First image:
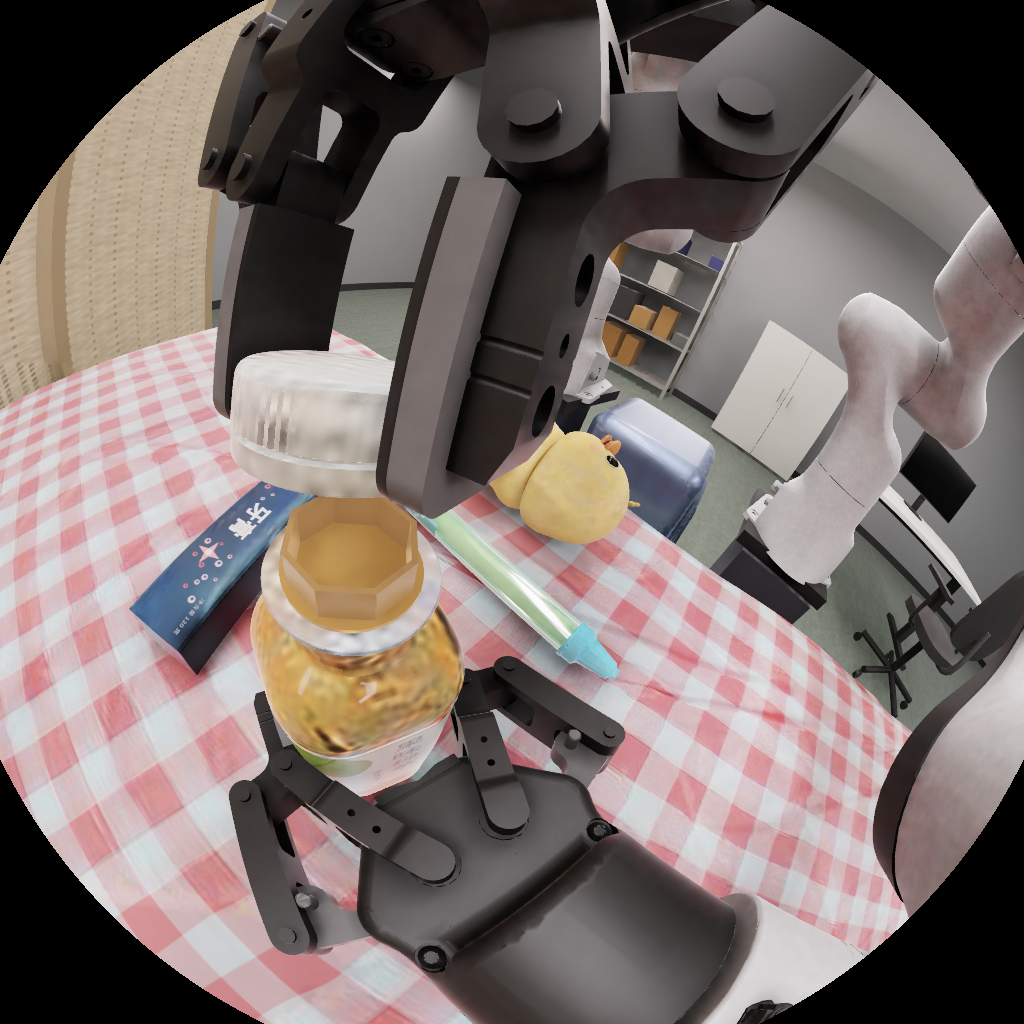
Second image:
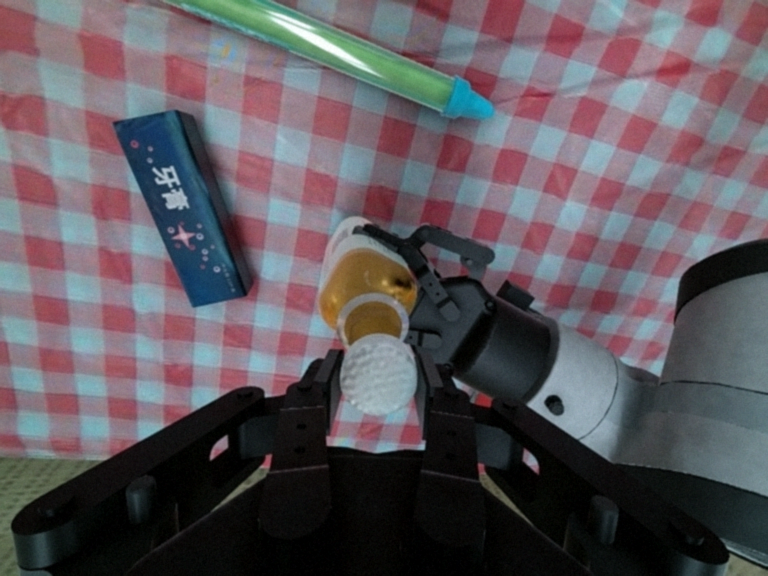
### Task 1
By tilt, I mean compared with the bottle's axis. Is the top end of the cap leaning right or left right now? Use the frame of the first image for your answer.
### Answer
Right
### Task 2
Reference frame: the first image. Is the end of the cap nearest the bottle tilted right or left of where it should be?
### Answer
left
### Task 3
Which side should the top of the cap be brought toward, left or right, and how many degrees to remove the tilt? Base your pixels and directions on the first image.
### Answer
Left, 4°
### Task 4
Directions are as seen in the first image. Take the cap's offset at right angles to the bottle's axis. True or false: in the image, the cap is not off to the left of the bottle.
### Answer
False
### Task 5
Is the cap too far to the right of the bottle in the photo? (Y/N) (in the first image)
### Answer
N
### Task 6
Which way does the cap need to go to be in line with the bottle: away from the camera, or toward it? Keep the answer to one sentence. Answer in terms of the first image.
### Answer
It needs to go away from the camera.
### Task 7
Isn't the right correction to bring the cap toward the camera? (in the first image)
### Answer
No
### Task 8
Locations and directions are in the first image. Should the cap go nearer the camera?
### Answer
No
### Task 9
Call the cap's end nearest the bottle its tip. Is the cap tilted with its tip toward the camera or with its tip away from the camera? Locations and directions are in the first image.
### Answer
It's tilted 15° with its tip toward the camera.
